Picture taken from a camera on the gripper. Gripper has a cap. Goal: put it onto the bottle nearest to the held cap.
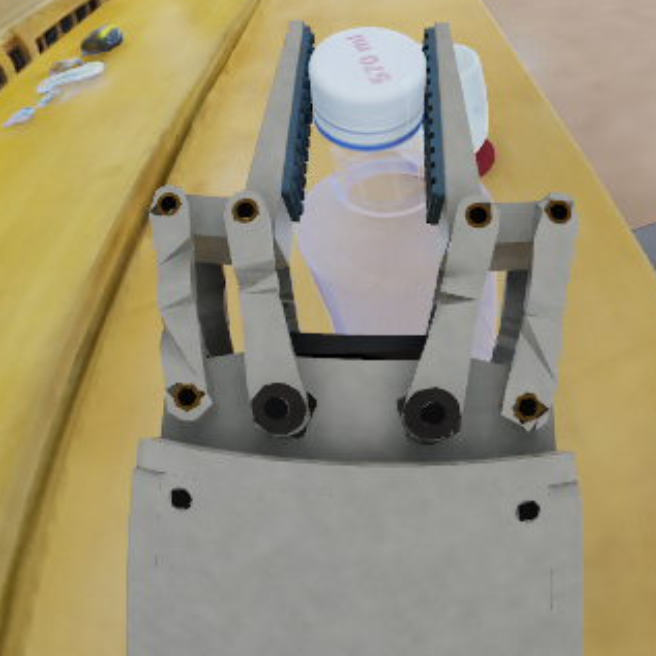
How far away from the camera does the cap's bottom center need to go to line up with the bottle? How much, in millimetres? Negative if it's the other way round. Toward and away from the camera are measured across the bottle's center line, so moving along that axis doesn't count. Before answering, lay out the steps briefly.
Bottom at (368, 112), bottle at (373, 134)
Gap along the axis ≈ 5.9 mm
Pushed straight on, it lands at (372, 128)
Its miss has a component of 6.2 px further from the camera
Scale that way ≈ 1.73 px/mm
Offset = 6.2 / 1.73 = 3.6 mm
=> -3.6
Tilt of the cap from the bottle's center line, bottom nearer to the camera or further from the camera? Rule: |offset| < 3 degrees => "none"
further
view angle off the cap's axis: 47 degrees
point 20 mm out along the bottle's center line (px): (360, 76)
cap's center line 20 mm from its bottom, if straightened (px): (356, 52)
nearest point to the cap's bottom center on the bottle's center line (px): (369, 118)
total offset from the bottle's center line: 3.6 mm
